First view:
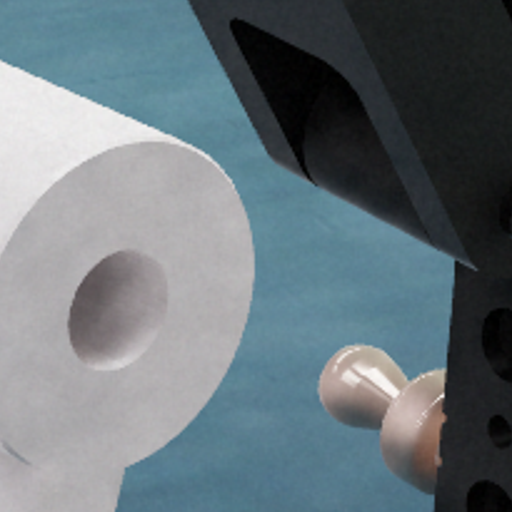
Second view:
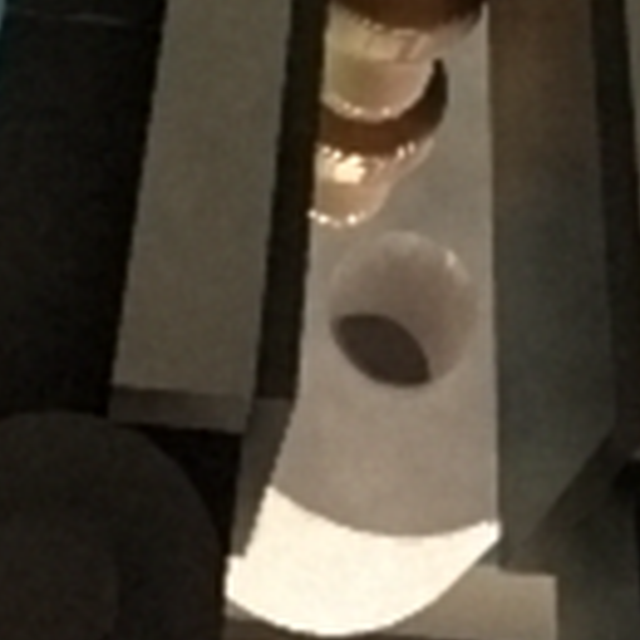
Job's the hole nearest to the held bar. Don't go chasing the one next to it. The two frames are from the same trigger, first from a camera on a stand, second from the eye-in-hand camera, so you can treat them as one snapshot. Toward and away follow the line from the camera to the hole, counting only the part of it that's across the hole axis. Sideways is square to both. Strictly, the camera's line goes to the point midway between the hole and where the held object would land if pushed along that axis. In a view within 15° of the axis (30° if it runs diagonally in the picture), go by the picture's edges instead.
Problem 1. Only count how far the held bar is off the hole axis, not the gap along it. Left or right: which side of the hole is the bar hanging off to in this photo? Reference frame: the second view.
left
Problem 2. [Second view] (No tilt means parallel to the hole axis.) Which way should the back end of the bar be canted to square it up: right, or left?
It should be canted right.
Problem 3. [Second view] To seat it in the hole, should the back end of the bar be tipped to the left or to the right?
right
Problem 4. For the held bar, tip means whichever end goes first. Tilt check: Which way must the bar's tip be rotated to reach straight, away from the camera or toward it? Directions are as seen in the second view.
The tip must be rotated 4° away from the camera.
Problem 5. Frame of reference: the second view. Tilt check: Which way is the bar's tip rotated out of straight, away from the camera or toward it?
The tip is rotated 4° toward the camera.
